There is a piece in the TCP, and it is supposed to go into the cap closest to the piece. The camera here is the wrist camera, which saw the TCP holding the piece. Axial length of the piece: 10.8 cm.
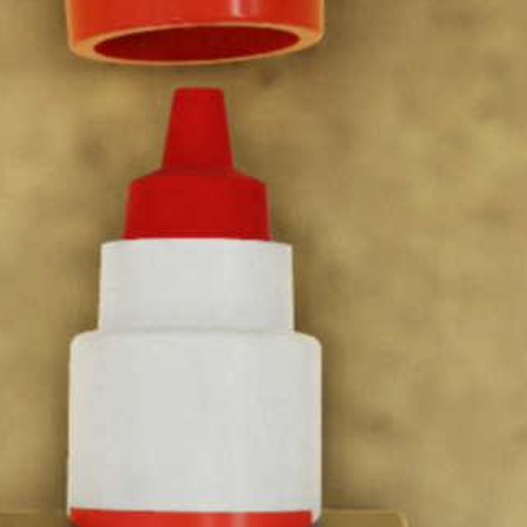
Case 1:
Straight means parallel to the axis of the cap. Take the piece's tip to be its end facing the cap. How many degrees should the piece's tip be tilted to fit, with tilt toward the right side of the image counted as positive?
-3°
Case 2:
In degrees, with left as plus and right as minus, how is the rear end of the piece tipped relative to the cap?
+3°
